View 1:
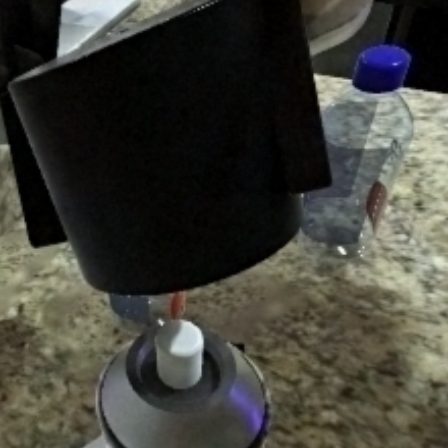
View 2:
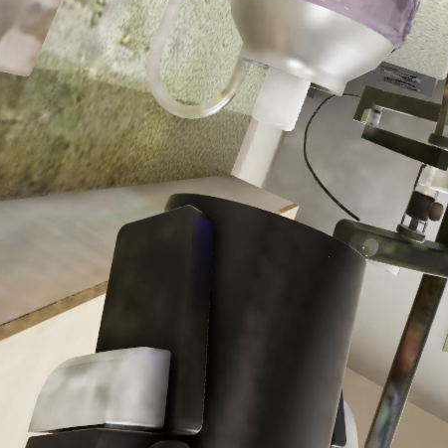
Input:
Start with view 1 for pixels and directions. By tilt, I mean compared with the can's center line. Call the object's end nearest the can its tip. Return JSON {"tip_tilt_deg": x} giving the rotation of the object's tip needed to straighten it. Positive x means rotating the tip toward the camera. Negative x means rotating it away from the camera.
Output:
{"tip_tilt_deg": -20}

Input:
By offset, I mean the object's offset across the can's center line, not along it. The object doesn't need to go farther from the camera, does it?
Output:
No, it doesn't.

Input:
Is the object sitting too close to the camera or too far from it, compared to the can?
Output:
Too far

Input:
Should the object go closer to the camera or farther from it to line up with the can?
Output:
Closer

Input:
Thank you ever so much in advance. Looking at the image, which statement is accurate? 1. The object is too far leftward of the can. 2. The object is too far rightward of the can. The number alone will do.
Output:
2

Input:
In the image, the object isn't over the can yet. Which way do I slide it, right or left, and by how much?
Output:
Left, 1.4 mm

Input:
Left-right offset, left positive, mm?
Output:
-1.4 mm

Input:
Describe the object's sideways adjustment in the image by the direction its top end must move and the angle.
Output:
Right, 15°

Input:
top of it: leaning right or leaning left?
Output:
left
